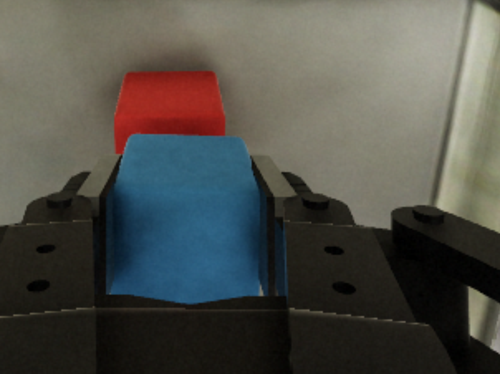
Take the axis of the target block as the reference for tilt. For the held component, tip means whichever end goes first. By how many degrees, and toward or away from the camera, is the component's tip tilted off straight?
10 degrees, away from the camera.

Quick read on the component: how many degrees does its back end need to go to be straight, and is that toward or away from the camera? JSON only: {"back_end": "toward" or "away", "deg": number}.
{"back_end": "away", "deg": 10}

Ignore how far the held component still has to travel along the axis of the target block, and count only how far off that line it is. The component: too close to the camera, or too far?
Too close

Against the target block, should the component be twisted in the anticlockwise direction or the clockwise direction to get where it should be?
anticlockwise

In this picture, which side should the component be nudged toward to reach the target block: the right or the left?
It should be nudged toward the left.

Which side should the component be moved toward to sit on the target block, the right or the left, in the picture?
left

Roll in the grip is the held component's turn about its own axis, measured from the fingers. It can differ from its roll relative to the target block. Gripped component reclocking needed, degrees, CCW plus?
+2°
